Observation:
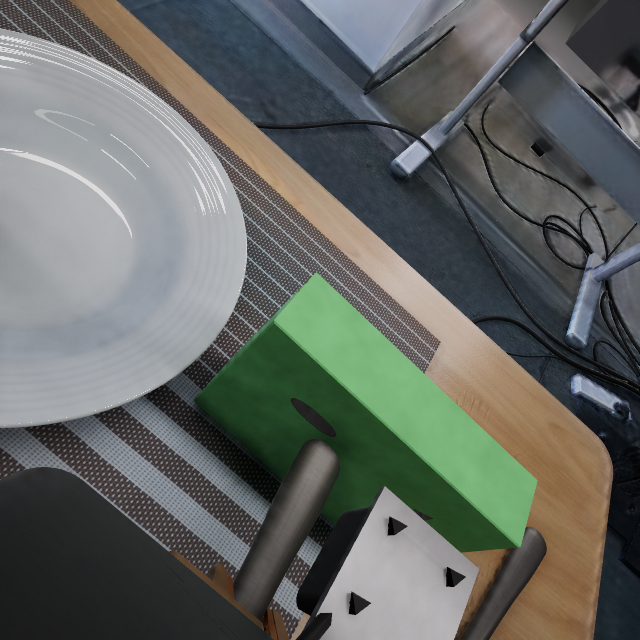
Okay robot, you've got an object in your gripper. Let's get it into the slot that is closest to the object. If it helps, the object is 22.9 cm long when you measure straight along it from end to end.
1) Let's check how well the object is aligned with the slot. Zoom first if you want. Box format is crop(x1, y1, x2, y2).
crop(180, 340, 460, 620)
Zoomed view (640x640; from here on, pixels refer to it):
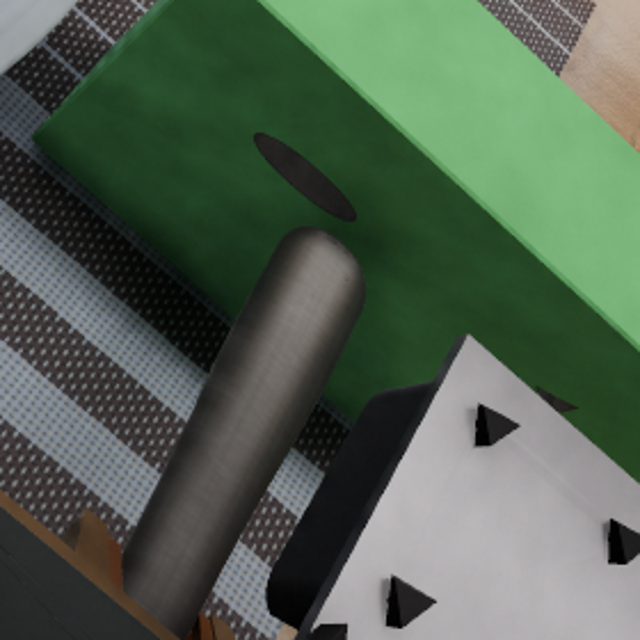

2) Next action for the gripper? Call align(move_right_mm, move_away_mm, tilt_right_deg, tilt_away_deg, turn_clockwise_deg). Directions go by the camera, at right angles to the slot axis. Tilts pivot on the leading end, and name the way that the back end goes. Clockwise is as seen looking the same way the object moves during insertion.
align(-11.7, -6.4, -2, 10, 0)

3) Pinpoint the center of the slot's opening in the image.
(304, 177)

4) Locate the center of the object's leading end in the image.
(339, 242)

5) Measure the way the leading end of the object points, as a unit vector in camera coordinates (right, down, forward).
[0.39, -0.51, 0.77]

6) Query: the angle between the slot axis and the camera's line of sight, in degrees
60

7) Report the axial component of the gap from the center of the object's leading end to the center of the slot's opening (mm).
3.7

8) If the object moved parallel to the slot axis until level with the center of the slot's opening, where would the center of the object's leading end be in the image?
(348, 227)
